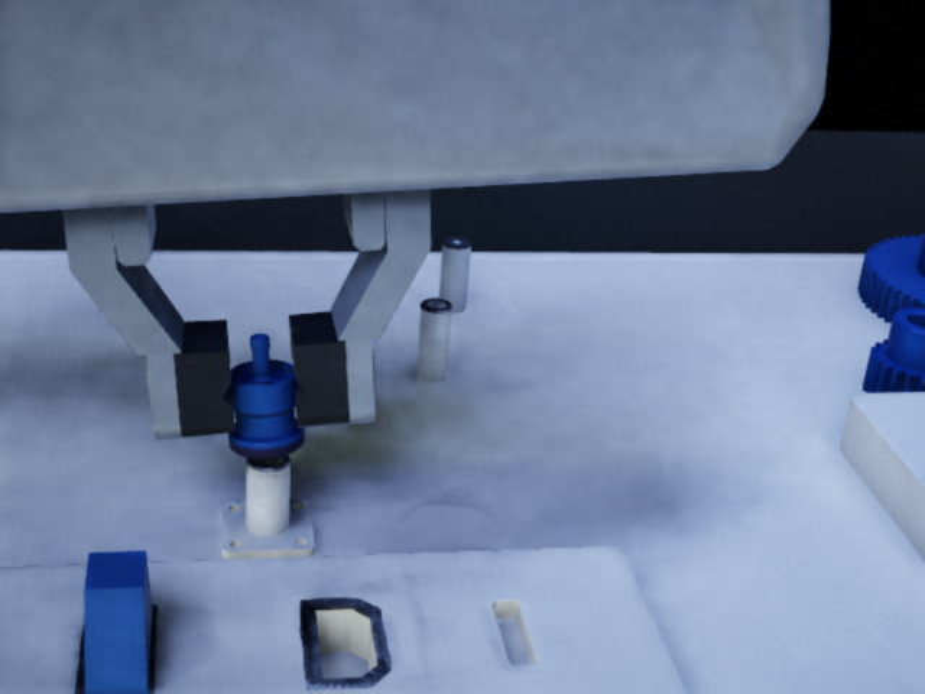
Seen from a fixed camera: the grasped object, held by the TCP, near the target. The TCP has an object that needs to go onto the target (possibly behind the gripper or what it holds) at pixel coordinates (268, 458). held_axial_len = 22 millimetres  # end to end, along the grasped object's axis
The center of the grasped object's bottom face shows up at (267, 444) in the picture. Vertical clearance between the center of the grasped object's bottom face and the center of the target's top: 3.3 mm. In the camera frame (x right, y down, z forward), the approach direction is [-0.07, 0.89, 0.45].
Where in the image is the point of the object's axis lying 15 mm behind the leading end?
(261, 370)
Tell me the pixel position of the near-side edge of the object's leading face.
(266, 460)
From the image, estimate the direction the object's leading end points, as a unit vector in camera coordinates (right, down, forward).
[0.02, 0.93, 0.36]
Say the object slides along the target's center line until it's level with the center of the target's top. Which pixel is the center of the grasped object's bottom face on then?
(267, 458)
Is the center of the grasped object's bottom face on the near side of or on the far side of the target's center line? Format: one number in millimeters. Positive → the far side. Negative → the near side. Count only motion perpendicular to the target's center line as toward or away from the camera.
-0.3
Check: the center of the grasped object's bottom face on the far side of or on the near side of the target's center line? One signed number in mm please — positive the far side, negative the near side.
-0.3
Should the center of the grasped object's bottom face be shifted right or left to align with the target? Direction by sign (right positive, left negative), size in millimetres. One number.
0.2
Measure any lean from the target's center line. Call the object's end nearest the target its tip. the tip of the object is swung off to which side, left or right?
right
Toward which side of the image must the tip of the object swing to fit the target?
Left
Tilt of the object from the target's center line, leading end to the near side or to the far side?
near side
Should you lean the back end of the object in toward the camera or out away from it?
toward
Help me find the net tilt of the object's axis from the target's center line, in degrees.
8 deg
